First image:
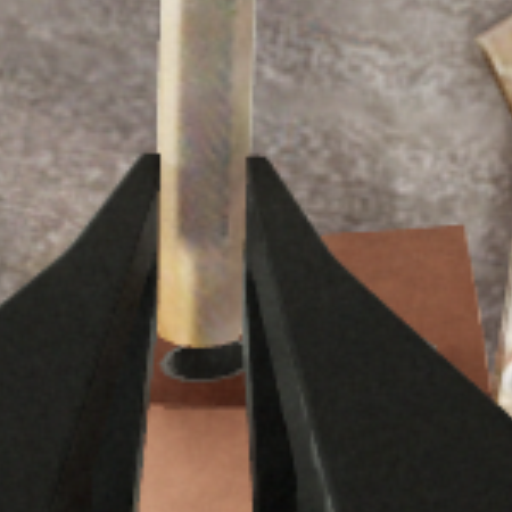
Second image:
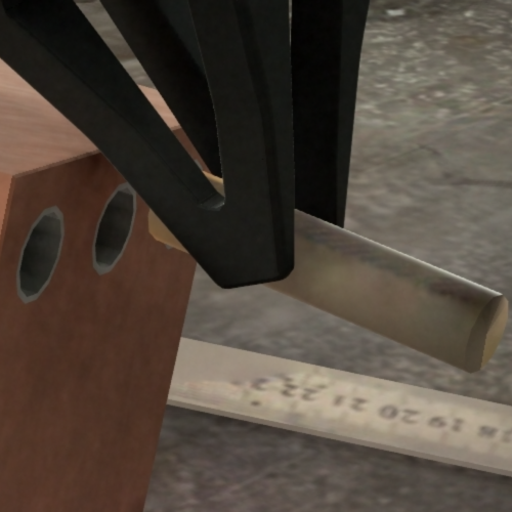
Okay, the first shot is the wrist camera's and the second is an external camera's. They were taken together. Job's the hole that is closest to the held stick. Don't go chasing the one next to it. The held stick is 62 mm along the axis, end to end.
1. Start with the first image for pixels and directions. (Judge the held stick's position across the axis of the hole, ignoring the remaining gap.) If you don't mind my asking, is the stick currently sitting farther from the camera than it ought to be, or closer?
closer
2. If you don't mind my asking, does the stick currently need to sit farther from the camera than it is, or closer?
farther
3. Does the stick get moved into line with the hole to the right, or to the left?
right
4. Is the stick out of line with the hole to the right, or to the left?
left
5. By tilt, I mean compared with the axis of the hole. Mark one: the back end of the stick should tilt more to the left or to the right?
left
